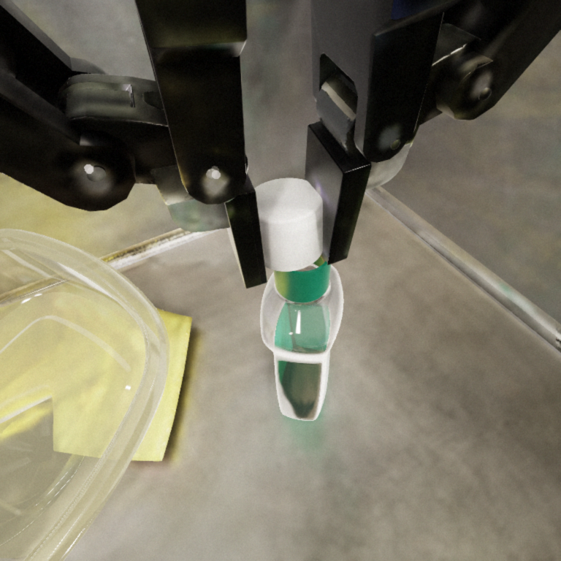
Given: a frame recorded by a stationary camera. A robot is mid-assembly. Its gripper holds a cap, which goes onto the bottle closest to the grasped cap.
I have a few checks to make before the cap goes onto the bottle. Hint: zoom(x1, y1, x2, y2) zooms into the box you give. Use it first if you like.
zoom(190, 160, 360, 330)
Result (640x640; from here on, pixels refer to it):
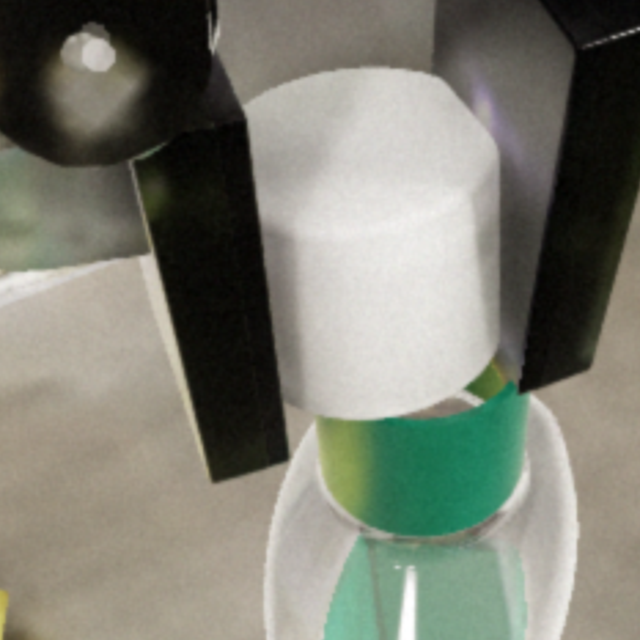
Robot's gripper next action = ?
Swing the cap's tail end 2.5 degrees right and 4.2 degrees toward the camera, pivoting on its leading end. Move the cap 4.2 mm right and 0.7 mm toward the camera. Then slide it straight on.
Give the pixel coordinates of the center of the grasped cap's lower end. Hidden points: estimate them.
[371, 326]
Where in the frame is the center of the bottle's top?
[419, 338]
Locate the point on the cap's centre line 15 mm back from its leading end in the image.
[353, 182]
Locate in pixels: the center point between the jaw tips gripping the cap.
[362, 326]
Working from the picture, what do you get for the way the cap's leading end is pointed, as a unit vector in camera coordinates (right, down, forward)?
[0.11, 0.67, 0.73]
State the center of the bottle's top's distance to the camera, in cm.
10.0 cm
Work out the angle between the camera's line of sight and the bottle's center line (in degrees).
43.9 degrees
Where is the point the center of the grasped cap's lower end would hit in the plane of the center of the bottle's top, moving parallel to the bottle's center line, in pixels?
[371, 334]
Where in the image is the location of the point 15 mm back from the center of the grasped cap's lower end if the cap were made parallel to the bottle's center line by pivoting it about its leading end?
[362, 190]
